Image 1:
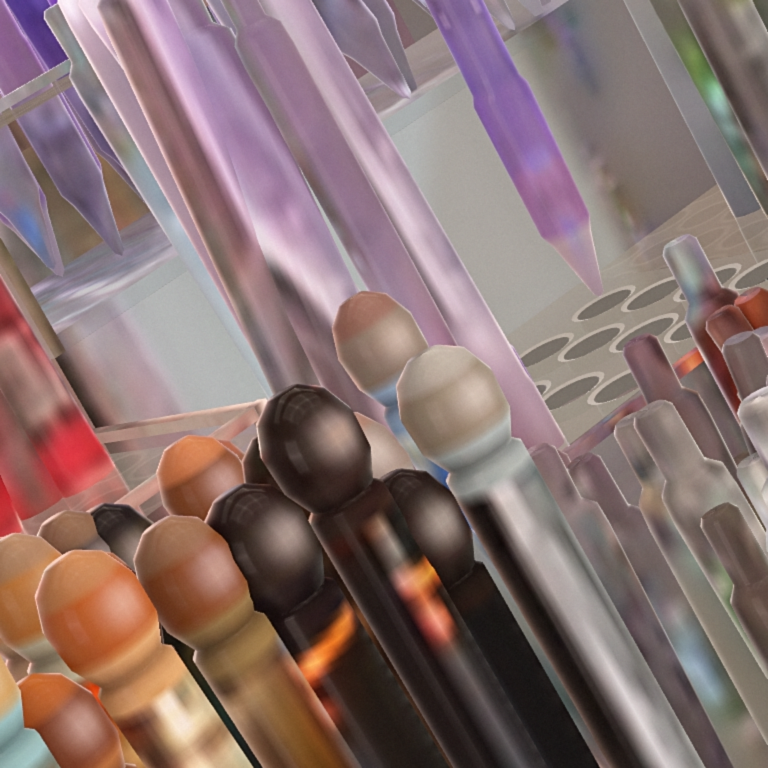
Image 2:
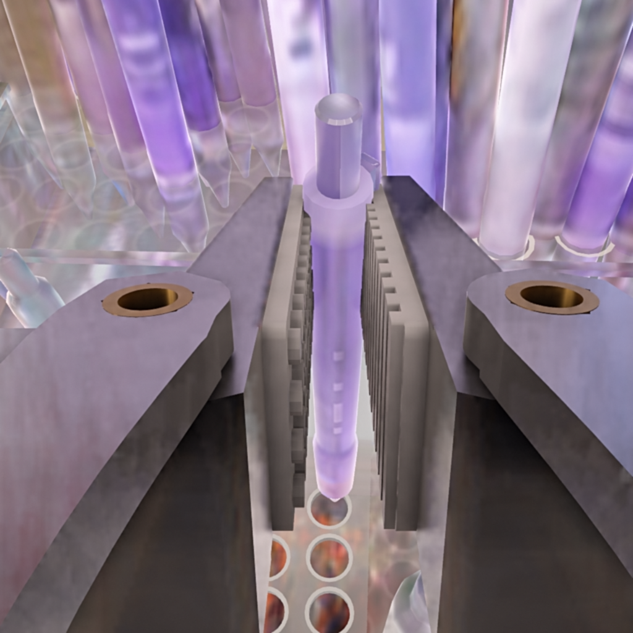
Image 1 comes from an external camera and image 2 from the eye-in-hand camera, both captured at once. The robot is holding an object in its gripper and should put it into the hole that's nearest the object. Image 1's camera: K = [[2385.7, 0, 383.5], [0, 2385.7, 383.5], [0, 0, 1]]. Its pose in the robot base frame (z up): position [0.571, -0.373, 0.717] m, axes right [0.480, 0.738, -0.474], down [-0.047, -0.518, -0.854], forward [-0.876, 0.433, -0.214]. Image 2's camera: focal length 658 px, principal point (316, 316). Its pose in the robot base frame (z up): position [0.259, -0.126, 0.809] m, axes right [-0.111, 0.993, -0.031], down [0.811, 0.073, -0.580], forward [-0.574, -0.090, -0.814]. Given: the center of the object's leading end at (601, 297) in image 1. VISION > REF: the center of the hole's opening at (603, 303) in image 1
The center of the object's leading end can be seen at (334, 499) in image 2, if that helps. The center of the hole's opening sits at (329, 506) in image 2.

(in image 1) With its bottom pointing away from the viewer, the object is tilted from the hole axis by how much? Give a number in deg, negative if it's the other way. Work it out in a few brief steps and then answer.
If it were straight, the object would be seen about 77° from end-on
It's seen about 76° from end-on
Its tail end leans 77 - 76 = 1° toward the viewer, so its bottom points away from the viewer
Final answer: 1
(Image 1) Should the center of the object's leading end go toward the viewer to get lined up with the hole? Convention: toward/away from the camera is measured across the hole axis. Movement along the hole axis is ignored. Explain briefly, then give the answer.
Image 1: bottom at (601, 297), hole at (603, 303)
Image 2: bottom at (334, 499), hole at (329, 506)
Let g be the gap along the axis, d the offset away from image 1's camera, and s the offset to the right in image 1
s ≈ 0.1 mm
In image 1 it looks 1.3 mm out along the axis: 0.97 g + 0.23 d = 1.3
In image 2 it looks 1.8 mm across the axis (right is positive): 0.65 d + 0.76 s = 1.8
Solving: g = 0.7 mm, d = 2.7 mm
Final answer: yes
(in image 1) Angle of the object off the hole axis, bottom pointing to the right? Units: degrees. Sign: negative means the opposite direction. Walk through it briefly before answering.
Bottom at (601, 297)
50 mm back along its center line: (486, 66)
If it were straight, that would be at (480, 68)
The difference has a component of 6.4 px to the right
At about 5.33 px/mm, that's 6.4 / 5.33 = 1.2 mm
Its tail end leans asin(1.2 / 50) = 1° that way, so its bottom points to the left
Final answer: -1
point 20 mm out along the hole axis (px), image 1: (555, 212)
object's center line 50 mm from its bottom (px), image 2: (335, 431)
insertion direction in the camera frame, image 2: [0.03, 0.58, 0.81]
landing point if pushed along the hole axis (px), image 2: (334, 500)
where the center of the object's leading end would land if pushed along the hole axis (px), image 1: (602, 300)
